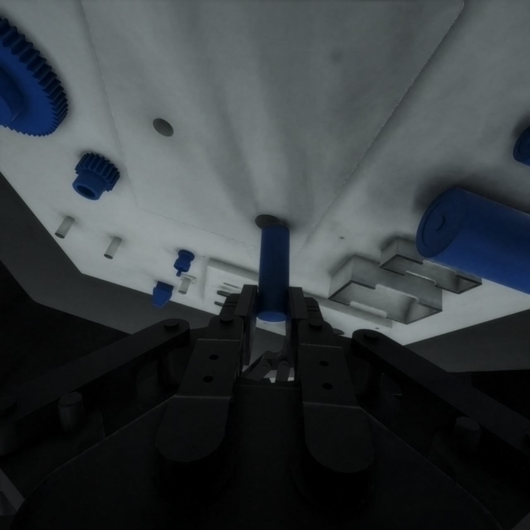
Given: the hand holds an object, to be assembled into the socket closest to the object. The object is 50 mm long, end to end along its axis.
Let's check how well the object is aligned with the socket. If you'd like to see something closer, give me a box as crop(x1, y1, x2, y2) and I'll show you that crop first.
crop(170, 160, 340, 330)
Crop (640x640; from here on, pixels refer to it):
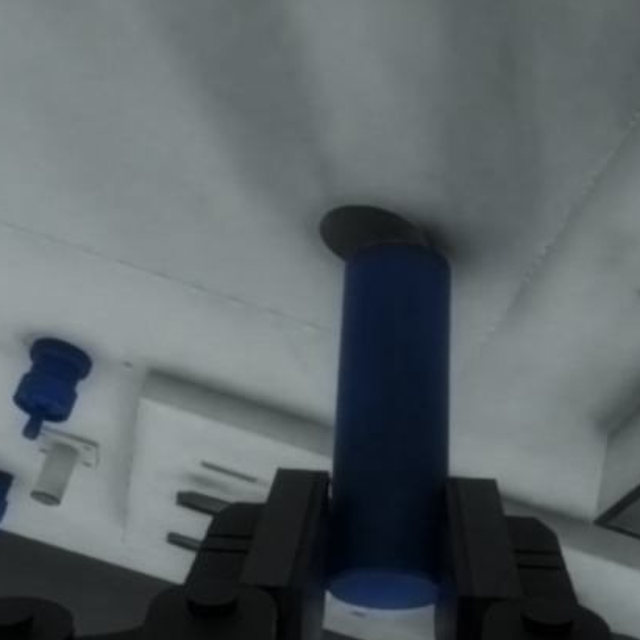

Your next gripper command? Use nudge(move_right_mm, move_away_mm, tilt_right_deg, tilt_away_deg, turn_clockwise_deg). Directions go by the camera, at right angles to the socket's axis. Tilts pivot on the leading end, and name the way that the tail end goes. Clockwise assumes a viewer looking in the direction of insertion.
nudge(-4.7, 0.8, -11, 2, 0)

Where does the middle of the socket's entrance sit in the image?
(373, 241)

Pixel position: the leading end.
(397, 269)

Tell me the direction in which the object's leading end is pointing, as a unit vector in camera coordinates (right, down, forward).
[0.05, -0.88, 0.46]

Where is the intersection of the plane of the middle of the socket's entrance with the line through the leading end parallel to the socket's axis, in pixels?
(403, 247)
